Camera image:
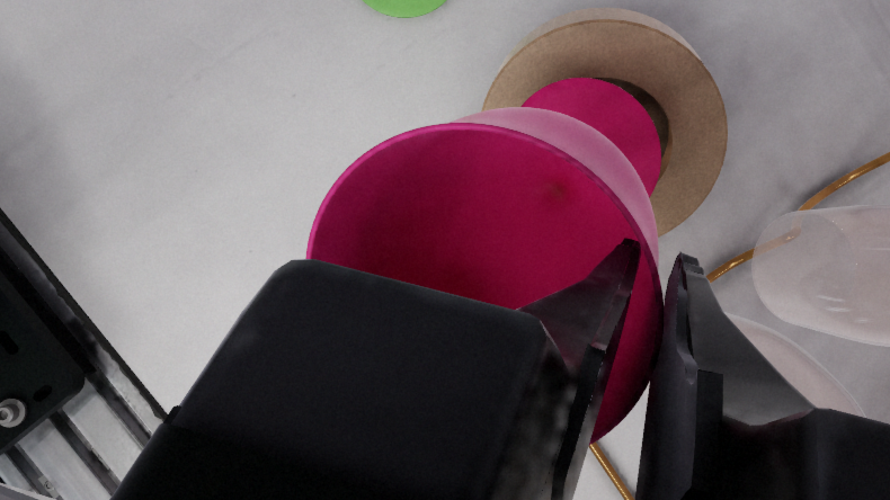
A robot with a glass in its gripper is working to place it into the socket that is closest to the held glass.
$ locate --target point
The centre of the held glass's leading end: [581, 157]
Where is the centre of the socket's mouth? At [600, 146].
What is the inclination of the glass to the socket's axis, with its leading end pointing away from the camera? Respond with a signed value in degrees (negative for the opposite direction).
+12

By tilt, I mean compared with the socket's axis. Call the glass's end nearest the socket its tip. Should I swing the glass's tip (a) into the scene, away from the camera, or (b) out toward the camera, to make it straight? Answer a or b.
b

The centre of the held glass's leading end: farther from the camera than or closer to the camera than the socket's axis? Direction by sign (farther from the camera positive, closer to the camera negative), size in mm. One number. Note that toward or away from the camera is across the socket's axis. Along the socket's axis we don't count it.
-12.5

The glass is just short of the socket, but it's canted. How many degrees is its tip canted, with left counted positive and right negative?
-8°

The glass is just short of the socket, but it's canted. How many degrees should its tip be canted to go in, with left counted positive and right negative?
+8°

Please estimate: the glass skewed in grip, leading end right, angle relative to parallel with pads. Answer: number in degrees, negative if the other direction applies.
-2
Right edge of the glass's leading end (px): [661, 157]
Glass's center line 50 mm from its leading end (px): [563, 182]
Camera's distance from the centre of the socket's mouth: 33.4 cm
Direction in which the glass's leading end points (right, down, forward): [0.21, -0.28, 0.94]
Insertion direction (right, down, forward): [0.06, -0.48, 0.88]
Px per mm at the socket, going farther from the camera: 1.7
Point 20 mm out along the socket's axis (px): [601, 161]
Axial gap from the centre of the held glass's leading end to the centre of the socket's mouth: 42.5 mm
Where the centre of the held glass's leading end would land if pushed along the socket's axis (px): [581, 126]
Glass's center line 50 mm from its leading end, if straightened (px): [580, 206]
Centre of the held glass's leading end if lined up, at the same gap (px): [602, 180]
